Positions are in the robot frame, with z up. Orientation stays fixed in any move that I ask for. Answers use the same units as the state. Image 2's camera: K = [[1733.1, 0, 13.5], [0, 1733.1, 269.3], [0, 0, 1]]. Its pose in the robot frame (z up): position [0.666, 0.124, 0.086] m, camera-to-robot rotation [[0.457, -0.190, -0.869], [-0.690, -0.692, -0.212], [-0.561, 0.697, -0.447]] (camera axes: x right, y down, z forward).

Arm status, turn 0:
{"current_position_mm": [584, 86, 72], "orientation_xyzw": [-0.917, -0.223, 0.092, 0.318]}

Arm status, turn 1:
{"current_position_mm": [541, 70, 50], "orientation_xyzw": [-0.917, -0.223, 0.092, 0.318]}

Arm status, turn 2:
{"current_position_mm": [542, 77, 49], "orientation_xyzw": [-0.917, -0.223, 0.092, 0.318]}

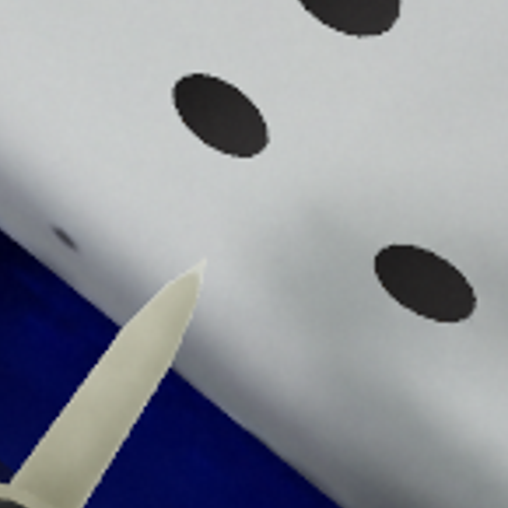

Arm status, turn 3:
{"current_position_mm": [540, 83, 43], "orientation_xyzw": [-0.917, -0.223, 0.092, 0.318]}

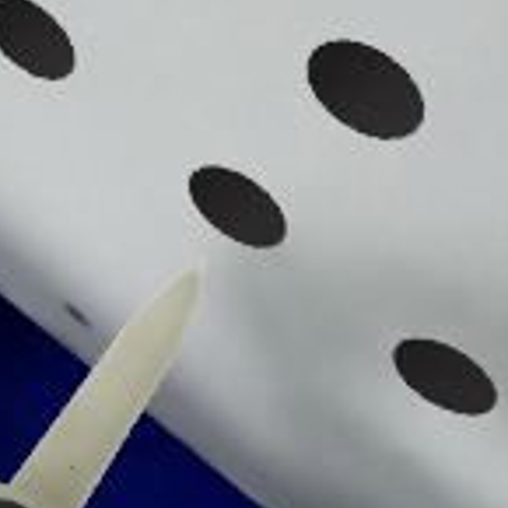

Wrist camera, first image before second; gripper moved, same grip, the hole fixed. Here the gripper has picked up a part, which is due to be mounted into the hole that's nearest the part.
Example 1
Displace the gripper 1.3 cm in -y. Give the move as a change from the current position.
[0, -13, 0]
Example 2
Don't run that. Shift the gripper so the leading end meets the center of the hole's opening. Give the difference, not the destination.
[-2, 0, -7]
